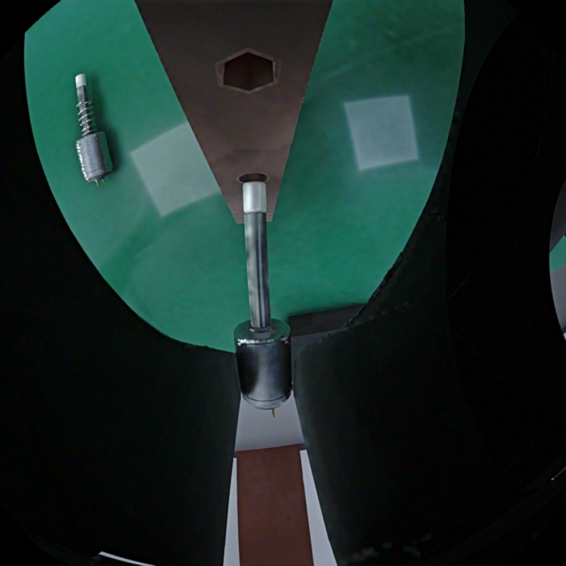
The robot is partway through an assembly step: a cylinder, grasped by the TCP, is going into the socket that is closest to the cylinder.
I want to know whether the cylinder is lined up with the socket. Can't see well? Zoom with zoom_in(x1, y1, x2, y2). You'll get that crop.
zoom_in(180, 140, 300, 260)
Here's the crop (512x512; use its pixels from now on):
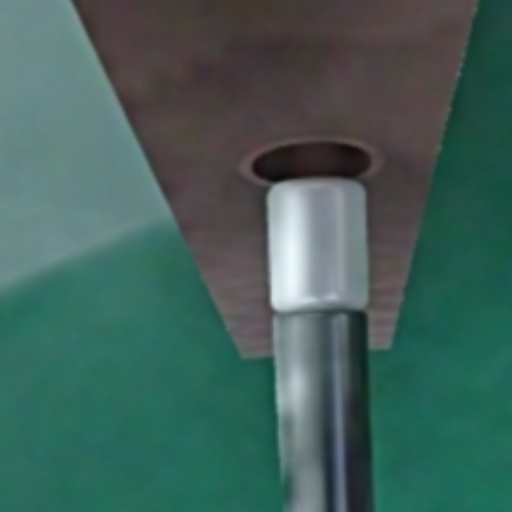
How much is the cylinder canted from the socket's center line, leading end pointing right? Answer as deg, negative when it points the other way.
0.8
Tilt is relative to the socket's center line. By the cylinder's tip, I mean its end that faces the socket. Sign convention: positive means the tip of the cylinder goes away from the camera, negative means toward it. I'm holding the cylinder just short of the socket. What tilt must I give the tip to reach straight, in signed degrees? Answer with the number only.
11.3
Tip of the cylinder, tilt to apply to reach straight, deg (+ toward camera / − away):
-11.3°
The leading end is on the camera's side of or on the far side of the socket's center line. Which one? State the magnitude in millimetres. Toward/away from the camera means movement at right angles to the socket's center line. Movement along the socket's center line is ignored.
camera's side, 3 mm
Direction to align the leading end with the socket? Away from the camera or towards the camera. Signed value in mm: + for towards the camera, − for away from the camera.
-3
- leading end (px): (316, 183)
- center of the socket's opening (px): (312, 164)
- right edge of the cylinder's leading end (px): (364, 181)
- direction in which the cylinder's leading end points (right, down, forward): [-0.03, -0.97, -0.25]
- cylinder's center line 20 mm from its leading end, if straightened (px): (329, 439)
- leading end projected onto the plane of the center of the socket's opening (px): (314, 150)
